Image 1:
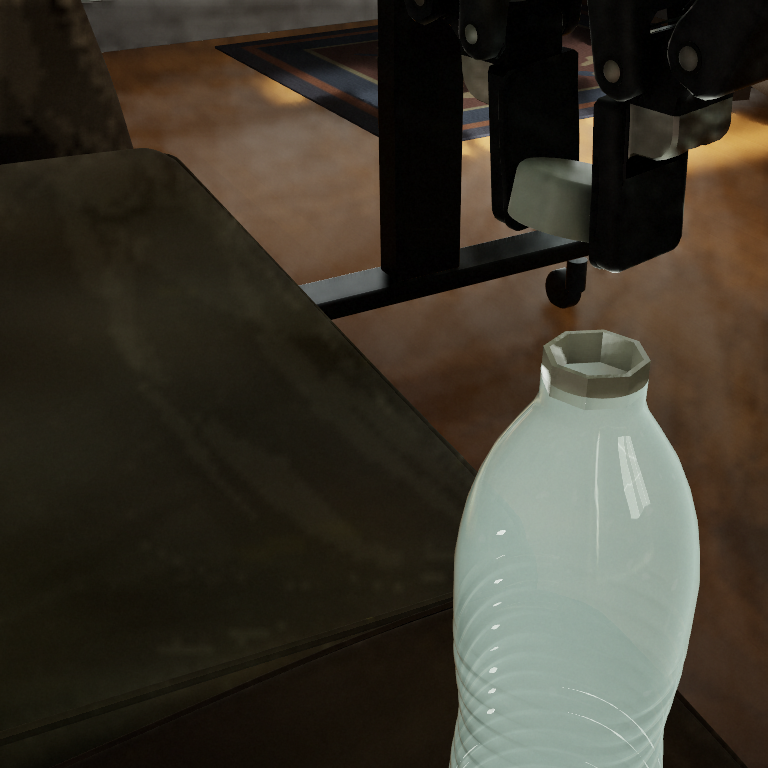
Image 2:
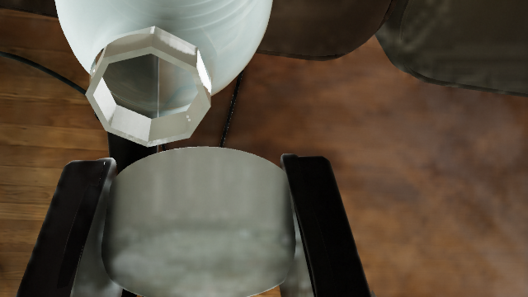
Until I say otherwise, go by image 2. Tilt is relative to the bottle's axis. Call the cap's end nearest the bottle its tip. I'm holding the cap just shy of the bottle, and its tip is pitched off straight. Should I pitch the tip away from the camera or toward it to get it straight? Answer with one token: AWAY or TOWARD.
AWAY
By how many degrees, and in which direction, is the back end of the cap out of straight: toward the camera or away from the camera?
12.2°, away from the camera
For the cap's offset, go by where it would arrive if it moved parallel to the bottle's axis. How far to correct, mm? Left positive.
10.9 mm
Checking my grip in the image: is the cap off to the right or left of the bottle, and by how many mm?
Right, 10.9 mm
